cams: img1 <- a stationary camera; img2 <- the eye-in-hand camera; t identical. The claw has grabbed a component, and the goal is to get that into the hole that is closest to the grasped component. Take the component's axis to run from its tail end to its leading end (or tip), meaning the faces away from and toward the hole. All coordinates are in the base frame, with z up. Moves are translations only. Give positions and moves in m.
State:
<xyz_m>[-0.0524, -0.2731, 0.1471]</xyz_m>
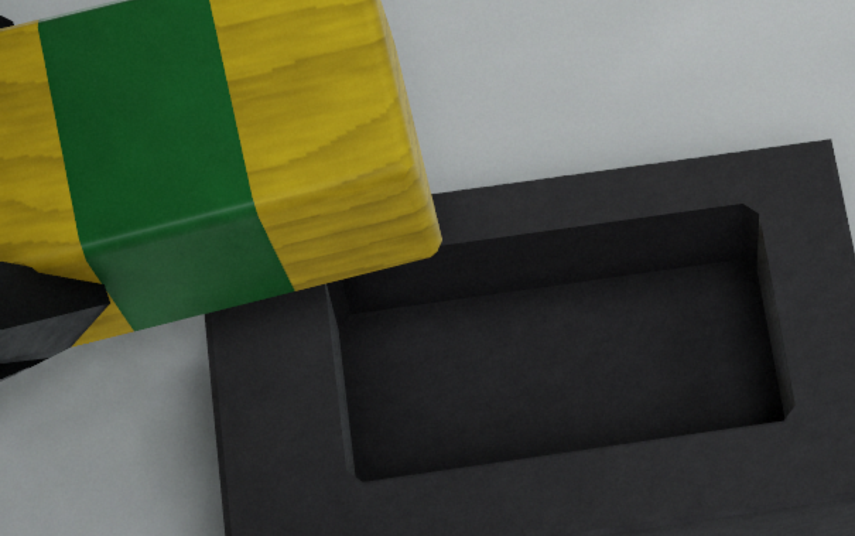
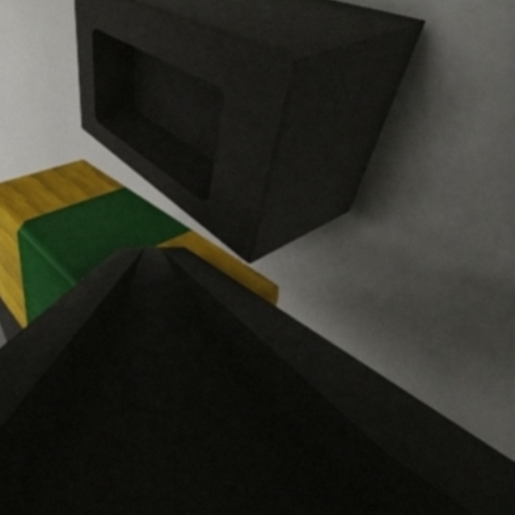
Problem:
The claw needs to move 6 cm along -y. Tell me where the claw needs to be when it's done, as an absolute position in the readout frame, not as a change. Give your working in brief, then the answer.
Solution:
Now at [-0.0524, -0.2731, 0.1471]
Move by [0.0000, -0.0600, 0.0000]
x: -0.0524 + 0.0000 = -0.0524
y: -0.2731 - 0.0600 = -0.3331
z: 0.1471 + 0.0000 = 0.1471
Final answer: [-0.0524, -0.3331, 0.1471]
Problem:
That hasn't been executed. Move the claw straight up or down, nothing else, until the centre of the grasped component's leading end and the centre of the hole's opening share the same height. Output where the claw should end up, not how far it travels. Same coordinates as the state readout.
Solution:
[-0.0524, -0.2731, 0.1260]
